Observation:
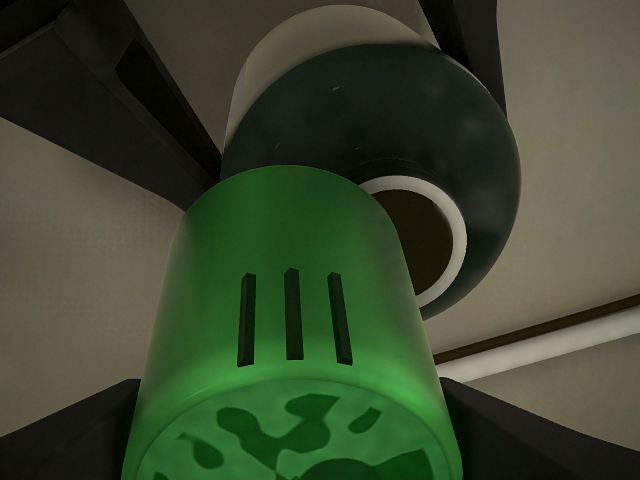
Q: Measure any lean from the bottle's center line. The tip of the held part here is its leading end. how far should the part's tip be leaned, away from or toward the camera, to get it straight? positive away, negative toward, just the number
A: +8.2°

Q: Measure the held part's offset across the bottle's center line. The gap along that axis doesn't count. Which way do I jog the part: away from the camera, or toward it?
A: away

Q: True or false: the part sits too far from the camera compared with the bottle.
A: False

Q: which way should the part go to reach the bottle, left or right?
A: right

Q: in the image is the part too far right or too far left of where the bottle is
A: too far left

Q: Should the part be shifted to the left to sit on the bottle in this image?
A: No

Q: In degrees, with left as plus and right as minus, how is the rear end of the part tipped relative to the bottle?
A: +2.5°
